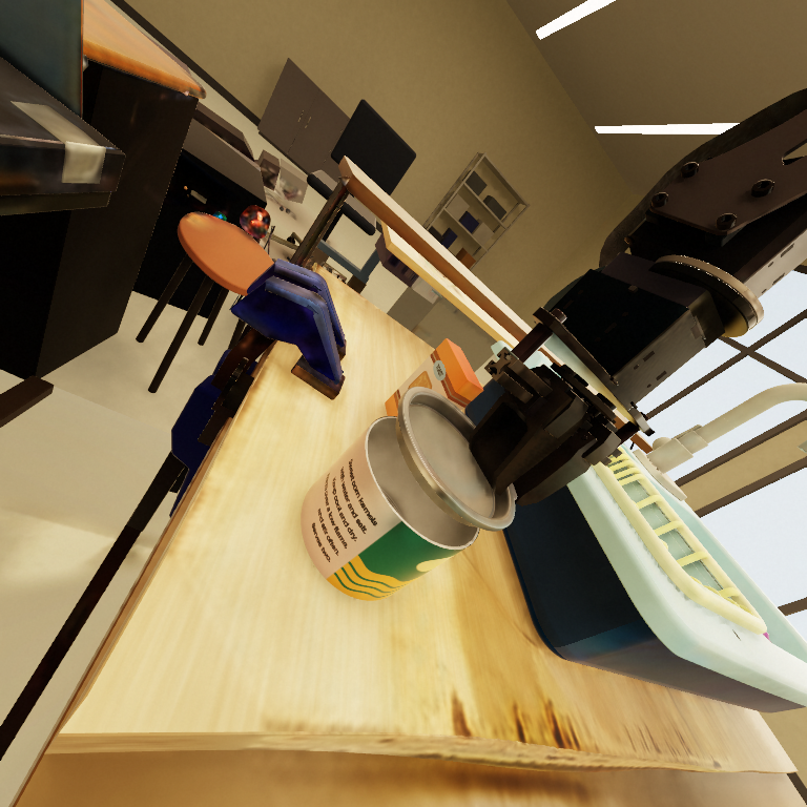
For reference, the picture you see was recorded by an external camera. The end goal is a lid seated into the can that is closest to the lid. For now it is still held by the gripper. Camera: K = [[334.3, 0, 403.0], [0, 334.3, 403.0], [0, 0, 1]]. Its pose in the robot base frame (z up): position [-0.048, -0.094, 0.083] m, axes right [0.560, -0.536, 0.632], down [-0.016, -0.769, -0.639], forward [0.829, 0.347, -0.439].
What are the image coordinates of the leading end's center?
x=446, y=460
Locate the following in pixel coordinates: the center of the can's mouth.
x=426, y=474
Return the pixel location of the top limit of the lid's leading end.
x=405, y=405
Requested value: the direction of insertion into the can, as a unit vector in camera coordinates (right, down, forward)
[-0.63, 0.64, 0.44]
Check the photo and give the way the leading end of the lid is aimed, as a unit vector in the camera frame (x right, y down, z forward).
[-0.68, 0.60, 0.43]
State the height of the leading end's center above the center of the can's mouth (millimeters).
9.9 mm
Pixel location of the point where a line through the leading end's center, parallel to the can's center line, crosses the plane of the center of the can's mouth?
x=430, y=473
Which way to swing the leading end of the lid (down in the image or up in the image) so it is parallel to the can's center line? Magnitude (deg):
Down, 3 deg
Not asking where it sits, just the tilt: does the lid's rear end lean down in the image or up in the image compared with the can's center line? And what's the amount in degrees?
Down, 3 deg
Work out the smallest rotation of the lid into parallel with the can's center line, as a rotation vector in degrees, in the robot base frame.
[-3, -2, 0]
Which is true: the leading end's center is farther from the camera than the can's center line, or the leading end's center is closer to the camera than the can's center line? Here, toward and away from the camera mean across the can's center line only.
Farther
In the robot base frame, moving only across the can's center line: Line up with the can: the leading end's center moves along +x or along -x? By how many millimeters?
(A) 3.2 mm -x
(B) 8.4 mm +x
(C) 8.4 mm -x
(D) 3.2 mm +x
A
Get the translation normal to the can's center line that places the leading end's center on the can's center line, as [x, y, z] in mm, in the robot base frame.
[-3.2, 0.1, 0.0]
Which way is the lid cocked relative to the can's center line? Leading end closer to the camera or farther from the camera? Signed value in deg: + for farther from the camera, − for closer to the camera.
-1
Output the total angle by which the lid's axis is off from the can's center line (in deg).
4 deg
